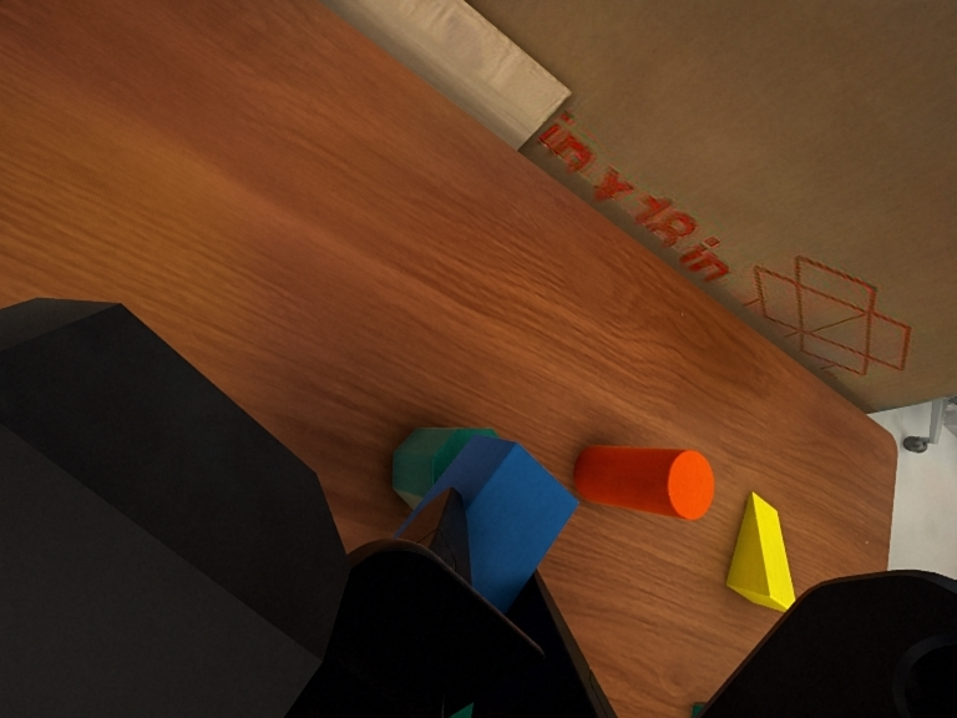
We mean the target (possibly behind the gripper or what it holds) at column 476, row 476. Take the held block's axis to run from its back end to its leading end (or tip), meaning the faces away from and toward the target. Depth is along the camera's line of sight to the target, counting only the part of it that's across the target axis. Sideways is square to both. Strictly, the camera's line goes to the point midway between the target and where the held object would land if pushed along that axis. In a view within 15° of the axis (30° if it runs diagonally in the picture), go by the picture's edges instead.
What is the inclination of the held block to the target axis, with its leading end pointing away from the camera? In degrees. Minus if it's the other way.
3.2
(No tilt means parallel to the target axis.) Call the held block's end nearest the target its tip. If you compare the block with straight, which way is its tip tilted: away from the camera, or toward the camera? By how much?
Away from the camera, 3.2 degrees
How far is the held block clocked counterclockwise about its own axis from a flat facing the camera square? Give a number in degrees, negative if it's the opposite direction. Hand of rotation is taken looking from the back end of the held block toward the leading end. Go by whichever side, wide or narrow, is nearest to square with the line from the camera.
-4.2
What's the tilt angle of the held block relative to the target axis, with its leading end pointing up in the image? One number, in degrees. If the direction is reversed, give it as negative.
5.3
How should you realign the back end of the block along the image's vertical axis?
Tilt it up
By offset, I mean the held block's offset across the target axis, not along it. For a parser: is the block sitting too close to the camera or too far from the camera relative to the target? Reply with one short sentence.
It is too close to the camera.
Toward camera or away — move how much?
14.6 mm away from the camera.
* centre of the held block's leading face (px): (447, 533)
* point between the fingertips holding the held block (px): (473, 530)
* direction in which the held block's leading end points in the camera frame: [-0.42, 0.05, 0.91]
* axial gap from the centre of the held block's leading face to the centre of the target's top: 16.9 mm
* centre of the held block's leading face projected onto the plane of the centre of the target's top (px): (425, 524)
